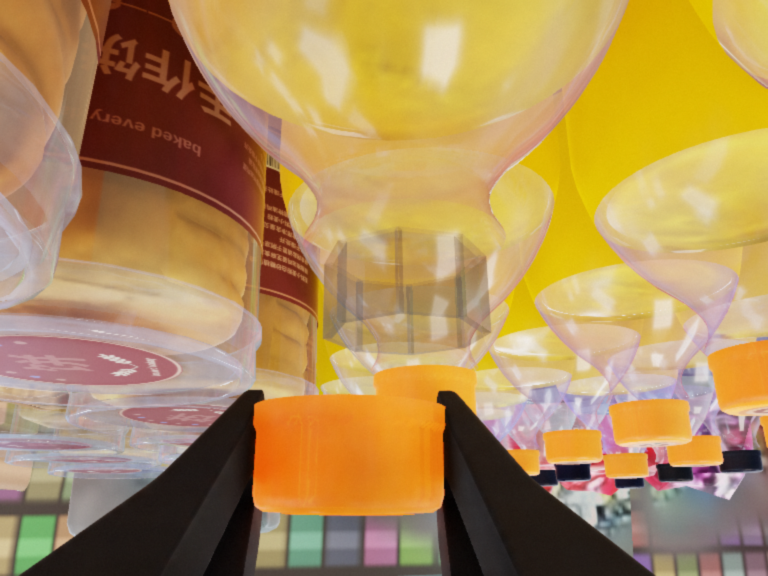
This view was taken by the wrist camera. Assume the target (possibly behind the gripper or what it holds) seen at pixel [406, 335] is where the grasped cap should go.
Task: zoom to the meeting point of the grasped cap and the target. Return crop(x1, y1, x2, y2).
crop(220, 180, 600, 560)
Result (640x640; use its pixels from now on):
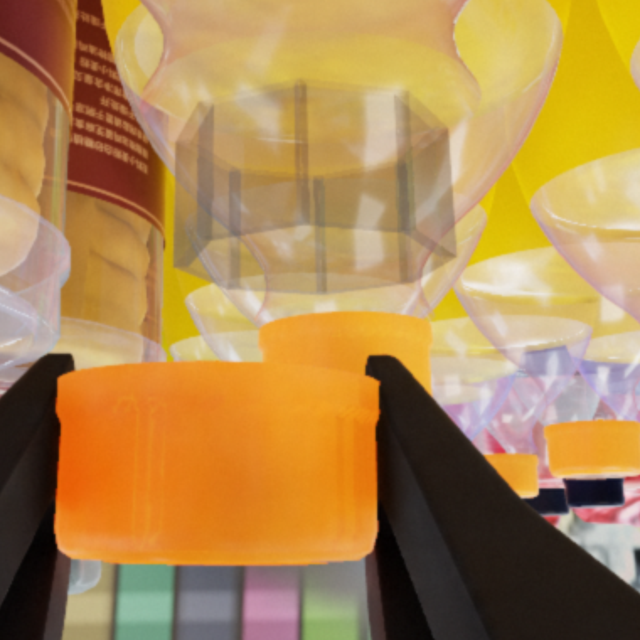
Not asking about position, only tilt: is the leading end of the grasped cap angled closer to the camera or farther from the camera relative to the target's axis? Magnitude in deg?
closer, 1°
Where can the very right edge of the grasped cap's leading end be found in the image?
[380, 386]
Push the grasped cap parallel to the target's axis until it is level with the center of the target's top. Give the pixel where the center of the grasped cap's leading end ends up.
[220, 289]
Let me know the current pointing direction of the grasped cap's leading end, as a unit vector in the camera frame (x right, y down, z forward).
[0.01, -0.95, 0.31]
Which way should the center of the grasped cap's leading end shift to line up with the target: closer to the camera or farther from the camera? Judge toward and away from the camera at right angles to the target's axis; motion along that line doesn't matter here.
closer
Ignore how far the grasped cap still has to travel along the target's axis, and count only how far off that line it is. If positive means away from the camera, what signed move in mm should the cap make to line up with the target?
-10 mm
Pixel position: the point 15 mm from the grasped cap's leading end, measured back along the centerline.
[216, 546]
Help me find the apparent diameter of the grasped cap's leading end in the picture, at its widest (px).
324 px
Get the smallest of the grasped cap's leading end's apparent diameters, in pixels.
43 px
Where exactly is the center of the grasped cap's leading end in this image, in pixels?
[220, 385]
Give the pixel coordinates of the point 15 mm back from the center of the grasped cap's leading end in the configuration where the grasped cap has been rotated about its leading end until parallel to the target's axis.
[218, 546]
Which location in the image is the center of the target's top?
[313, 262]
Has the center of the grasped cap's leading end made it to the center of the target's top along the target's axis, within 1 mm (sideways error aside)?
no
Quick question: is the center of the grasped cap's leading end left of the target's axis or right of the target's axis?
left
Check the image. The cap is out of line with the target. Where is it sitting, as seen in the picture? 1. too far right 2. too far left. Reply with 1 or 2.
2
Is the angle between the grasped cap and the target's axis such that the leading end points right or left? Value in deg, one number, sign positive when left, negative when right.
-1
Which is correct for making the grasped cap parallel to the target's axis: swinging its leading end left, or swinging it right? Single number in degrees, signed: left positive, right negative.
1
